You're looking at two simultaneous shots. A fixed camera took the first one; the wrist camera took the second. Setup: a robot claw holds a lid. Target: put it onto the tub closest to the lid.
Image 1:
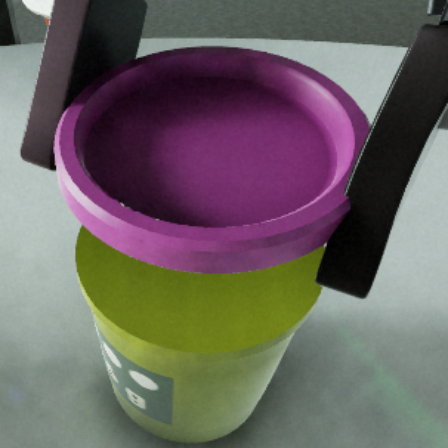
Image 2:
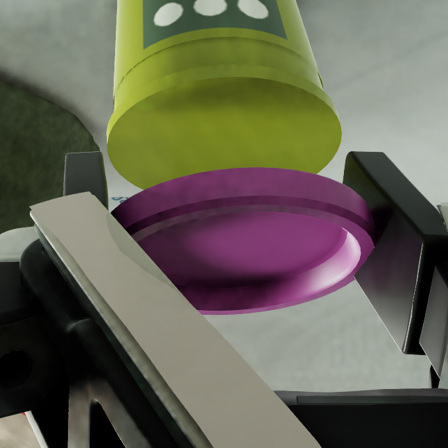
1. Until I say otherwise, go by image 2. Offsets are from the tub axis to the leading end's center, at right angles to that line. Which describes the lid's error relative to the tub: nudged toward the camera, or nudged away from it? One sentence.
It's nudged toward the camera.
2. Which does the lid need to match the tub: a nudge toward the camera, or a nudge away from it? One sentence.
It needs a nudge away from the camera.
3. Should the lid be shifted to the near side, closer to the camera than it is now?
No
